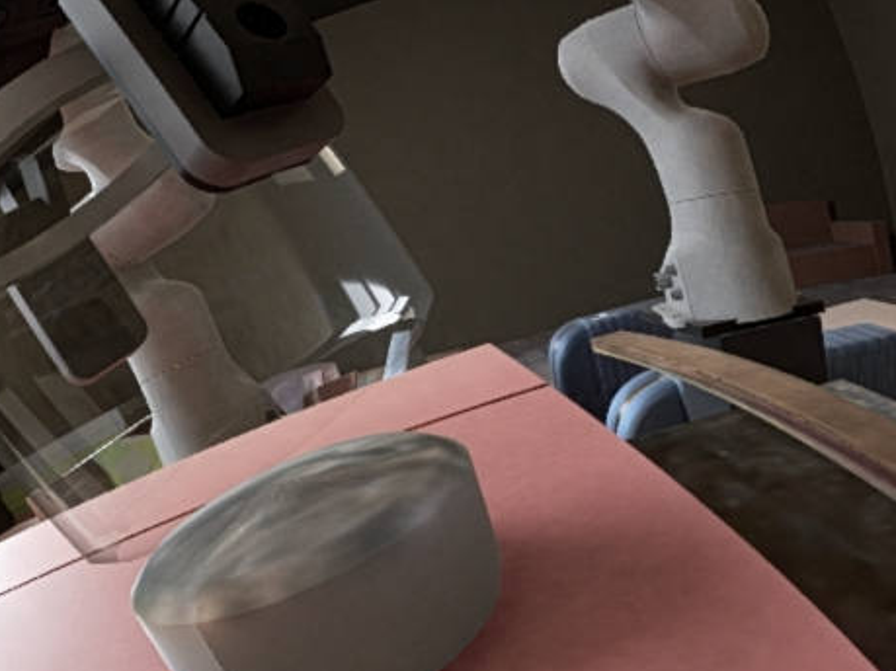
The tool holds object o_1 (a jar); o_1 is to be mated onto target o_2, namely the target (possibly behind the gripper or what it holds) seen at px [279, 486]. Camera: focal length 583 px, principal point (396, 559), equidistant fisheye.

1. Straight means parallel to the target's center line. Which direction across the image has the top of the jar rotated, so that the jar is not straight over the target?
Left
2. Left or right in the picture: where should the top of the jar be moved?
Right
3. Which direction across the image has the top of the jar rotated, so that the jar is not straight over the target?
Left
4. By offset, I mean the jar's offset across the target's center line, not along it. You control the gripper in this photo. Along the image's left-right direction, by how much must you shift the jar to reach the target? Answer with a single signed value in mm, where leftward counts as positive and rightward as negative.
+1.3 mm
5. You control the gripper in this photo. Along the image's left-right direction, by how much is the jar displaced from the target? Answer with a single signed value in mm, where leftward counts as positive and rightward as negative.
-1.3 mm
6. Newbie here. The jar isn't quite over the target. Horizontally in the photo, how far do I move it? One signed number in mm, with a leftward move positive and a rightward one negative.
+1.3 mm
